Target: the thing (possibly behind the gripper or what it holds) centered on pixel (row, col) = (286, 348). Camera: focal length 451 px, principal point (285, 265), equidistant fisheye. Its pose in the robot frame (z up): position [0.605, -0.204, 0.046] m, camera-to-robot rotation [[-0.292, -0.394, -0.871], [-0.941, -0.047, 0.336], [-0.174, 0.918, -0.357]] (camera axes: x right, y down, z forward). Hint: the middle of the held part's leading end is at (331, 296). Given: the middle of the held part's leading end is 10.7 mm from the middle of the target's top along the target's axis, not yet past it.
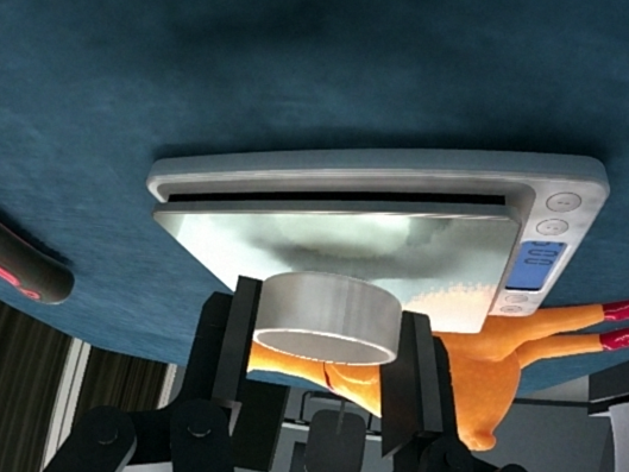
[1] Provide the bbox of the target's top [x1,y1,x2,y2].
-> [144, 212, 526, 334]
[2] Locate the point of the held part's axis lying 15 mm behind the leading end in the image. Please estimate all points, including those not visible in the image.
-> (322, 347)
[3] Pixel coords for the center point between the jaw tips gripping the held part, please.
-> (326, 328)
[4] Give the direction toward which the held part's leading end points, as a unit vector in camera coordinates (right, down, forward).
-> [0.18, -0.92, 0.35]
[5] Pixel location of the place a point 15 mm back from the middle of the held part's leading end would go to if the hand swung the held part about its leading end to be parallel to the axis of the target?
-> (323, 347)
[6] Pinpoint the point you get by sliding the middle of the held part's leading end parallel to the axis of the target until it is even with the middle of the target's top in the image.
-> (336, 261)
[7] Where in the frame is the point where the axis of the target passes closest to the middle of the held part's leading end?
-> (344, 317)
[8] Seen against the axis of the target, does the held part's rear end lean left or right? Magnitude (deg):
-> 0 deg
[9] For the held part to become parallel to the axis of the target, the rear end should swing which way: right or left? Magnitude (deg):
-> 0 deg
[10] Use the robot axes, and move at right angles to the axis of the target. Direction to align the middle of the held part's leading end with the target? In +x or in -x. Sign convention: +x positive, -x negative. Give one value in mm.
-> -20.6
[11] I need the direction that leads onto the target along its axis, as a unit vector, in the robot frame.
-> [0.00, 0.00, -1.00]
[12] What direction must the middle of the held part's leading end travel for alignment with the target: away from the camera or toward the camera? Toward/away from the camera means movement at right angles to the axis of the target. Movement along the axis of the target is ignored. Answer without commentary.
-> away
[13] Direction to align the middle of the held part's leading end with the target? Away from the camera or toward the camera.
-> away
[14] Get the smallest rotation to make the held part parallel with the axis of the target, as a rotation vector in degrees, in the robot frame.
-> [1, 0, 0]
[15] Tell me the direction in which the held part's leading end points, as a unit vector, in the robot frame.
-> [0.01, -0.01, -1.00]
